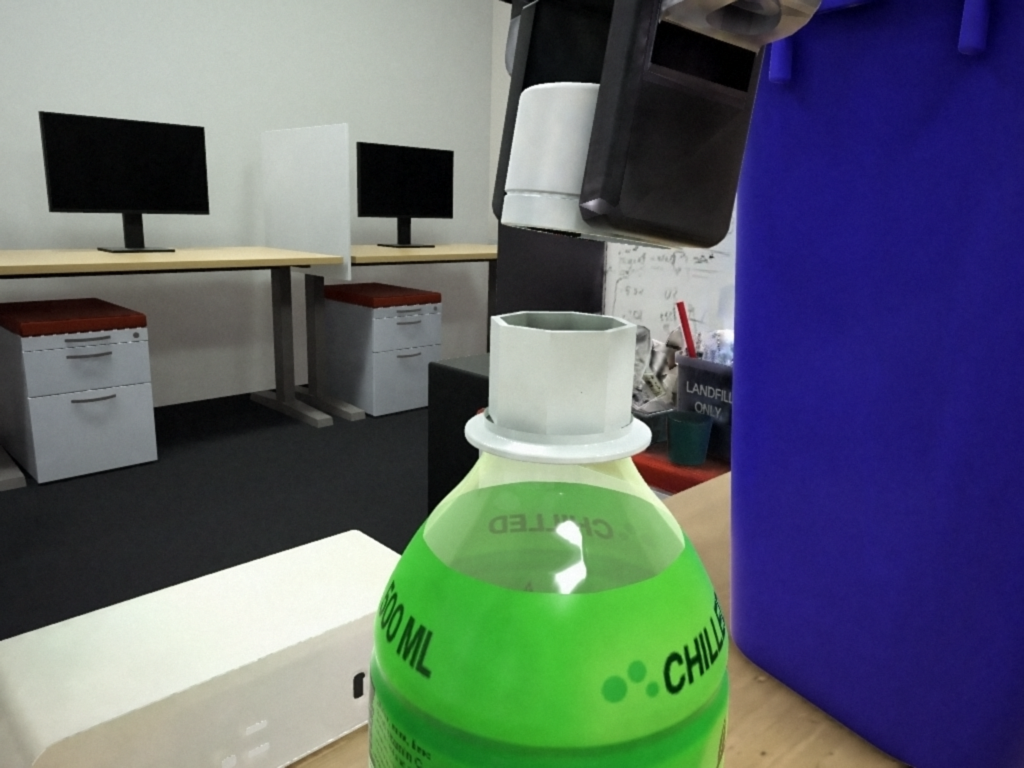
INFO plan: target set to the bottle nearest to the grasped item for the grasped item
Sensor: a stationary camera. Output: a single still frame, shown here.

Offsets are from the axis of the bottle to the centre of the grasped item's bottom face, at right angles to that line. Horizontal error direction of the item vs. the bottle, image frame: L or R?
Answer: R

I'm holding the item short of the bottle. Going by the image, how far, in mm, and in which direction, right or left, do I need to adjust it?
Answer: 4.0 mm, left

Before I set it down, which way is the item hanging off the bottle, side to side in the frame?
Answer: Right

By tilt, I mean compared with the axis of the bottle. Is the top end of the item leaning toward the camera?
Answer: No

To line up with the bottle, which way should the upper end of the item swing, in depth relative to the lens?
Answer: Toward the lens

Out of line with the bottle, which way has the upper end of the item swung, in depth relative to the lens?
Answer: Away from the lens

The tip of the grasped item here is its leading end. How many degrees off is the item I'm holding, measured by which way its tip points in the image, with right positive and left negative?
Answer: -7°

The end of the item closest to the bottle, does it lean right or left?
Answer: It leans left.

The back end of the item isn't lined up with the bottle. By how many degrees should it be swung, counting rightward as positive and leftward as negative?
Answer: -7°
